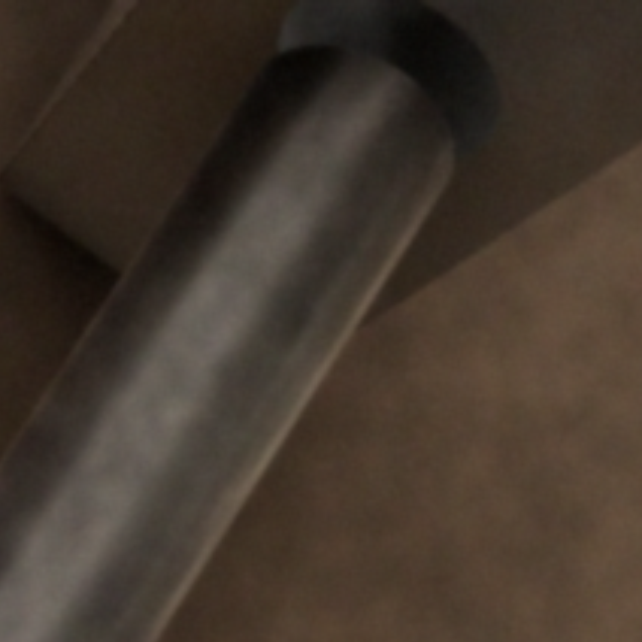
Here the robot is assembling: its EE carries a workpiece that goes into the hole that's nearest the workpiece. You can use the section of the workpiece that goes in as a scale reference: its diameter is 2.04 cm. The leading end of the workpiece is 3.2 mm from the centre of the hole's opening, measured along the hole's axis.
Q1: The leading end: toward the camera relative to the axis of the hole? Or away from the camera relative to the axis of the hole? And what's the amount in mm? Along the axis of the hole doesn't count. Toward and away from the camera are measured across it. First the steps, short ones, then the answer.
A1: Leading end at [352, 126], hole at [387, 78]
Gap along the axis ≈ 3.2 mm
Pushed straight in, it lands at [369, 99]
Its miss has a component of 26.9 px away from the camera
Scale that way ≈ 7.38 px/mm
Offset = 26.9 / 7.38 = 3.6 mm
Final answer: Away, 3.6 mm

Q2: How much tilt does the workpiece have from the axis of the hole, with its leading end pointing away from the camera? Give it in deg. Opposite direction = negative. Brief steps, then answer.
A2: If it were straight, the workpiece would be seen about 55° from end-on
It's seen about 54° from end-on
Its rear end leans 55 - 54 = 1° toward the camera, so its leading end points away from the camera
Final answer: 1
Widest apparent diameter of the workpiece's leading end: 220 px
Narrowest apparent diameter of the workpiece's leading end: 144 px
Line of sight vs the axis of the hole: 54°
